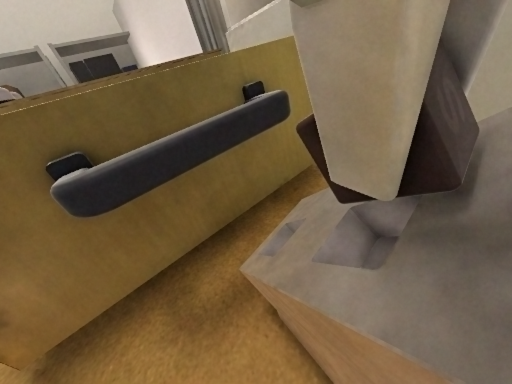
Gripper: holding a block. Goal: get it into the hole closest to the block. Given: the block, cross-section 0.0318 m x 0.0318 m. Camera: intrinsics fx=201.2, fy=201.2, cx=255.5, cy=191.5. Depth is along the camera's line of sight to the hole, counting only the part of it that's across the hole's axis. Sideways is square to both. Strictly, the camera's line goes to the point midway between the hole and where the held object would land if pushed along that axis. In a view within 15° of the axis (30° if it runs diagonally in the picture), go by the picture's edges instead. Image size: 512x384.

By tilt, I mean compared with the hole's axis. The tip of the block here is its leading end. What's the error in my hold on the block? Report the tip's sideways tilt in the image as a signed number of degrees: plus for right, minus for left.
-12°

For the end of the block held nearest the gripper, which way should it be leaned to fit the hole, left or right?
left

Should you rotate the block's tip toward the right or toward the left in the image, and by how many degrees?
Toward the right, 12°

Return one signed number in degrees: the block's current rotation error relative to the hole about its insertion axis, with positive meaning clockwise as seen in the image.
-7

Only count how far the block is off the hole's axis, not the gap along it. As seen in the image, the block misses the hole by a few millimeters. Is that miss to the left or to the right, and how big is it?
To the right, 21.5 mm

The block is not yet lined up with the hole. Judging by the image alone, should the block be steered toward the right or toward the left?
Toward the left

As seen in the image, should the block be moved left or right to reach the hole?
Left

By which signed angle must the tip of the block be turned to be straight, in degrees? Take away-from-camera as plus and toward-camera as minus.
-5°

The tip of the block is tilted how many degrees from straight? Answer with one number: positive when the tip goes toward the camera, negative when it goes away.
-5°

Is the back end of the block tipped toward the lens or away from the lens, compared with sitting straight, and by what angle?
Toward the lens, 5°
